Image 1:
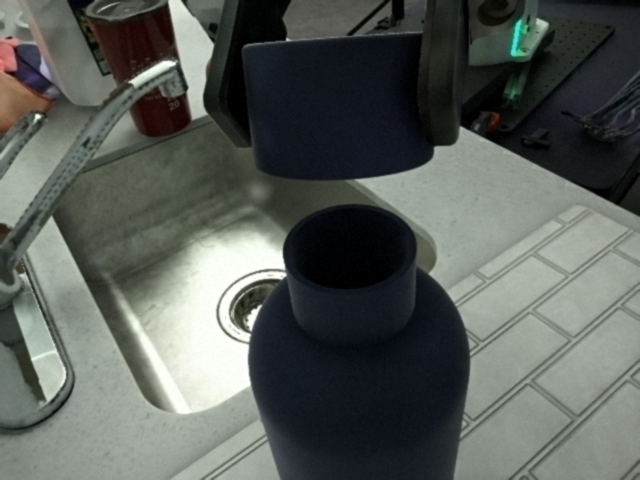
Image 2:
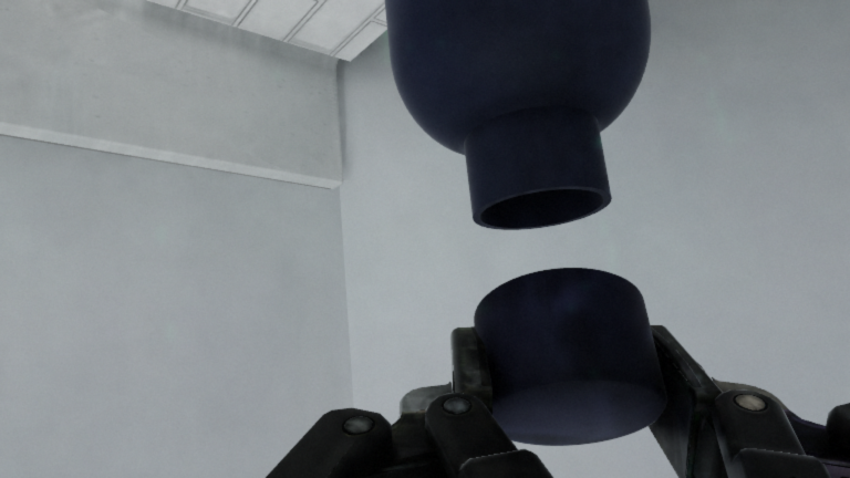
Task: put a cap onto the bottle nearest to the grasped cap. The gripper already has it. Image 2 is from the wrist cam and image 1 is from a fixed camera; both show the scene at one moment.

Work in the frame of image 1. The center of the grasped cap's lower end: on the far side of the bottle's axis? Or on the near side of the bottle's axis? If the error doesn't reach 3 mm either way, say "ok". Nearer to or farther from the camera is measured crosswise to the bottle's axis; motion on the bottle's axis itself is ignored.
ok

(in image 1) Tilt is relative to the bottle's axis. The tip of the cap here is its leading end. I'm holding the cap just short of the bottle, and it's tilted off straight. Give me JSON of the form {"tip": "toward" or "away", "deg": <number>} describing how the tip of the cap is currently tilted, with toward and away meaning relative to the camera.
{"tip": "toward", "deg": 22.1}

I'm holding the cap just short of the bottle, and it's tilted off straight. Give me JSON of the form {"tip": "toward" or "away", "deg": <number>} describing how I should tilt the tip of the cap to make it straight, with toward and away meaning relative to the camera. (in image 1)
{"tip": "away", "deg": 22.1}

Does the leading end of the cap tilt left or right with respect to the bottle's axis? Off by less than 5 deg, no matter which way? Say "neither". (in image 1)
neither

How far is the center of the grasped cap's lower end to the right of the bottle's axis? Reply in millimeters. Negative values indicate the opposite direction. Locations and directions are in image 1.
0

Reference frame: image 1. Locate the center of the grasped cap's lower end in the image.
(343, 160)

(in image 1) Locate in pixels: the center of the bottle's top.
(348, 245)

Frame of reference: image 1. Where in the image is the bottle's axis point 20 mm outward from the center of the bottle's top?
(344, 186)

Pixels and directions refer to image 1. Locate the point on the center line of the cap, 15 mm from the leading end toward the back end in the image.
(339, 96)

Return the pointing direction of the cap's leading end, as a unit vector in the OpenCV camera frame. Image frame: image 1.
[0.07, 0.94, 0.33]

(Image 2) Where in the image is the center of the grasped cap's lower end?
(557, 312)

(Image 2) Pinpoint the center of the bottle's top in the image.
(541, 210)

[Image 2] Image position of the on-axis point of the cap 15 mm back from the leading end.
(565, 366)

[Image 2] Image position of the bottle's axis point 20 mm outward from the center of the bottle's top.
(552, 284)

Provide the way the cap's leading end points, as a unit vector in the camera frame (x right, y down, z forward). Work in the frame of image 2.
[-0.01, -0.80, 0.59]

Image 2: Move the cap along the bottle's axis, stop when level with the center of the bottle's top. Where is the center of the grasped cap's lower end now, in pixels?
(541, 210)

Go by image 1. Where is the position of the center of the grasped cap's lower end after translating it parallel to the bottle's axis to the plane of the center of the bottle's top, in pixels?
(349, 244)

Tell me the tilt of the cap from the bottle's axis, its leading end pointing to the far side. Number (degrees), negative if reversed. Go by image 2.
22.1

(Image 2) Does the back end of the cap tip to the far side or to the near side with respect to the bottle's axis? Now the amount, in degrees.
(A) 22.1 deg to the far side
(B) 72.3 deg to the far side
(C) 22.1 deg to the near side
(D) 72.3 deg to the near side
C
